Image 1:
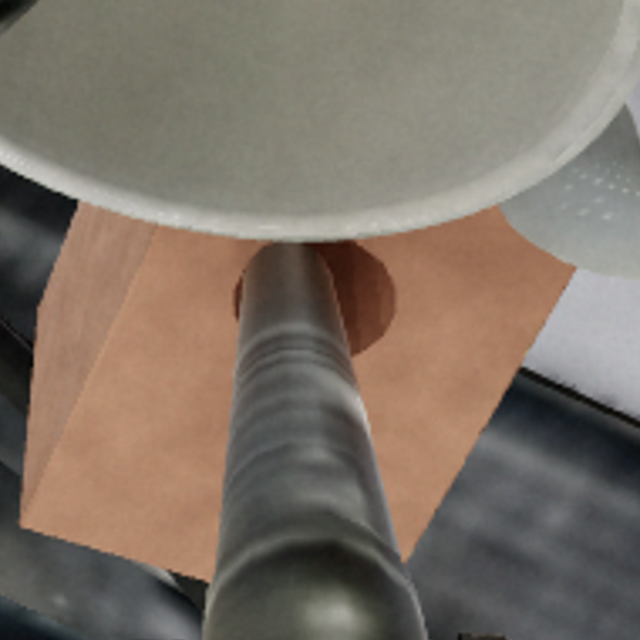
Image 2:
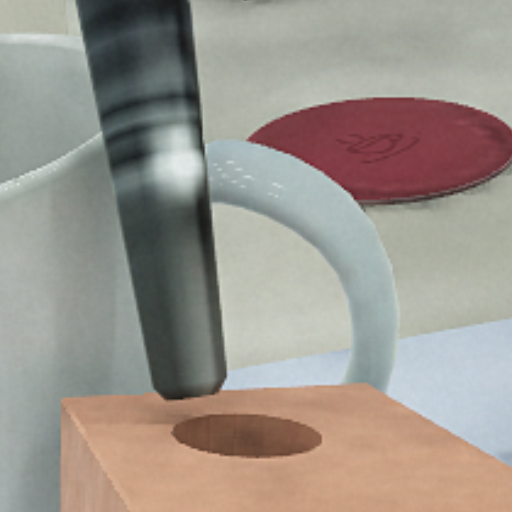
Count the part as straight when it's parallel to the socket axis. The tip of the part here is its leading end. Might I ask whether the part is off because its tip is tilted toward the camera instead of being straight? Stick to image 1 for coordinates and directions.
No
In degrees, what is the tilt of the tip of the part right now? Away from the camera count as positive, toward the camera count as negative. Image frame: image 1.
+17°
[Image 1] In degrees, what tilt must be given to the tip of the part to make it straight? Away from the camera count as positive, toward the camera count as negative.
-17°
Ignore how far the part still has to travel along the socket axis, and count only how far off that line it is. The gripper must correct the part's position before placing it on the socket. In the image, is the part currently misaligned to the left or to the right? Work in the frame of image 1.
To the left
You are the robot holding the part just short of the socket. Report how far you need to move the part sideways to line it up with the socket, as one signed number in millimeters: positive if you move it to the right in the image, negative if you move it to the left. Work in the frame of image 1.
+3 mm
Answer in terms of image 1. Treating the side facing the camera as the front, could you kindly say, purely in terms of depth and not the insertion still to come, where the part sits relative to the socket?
In front of it
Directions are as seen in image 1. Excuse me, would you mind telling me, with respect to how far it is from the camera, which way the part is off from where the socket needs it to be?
Too near the camera
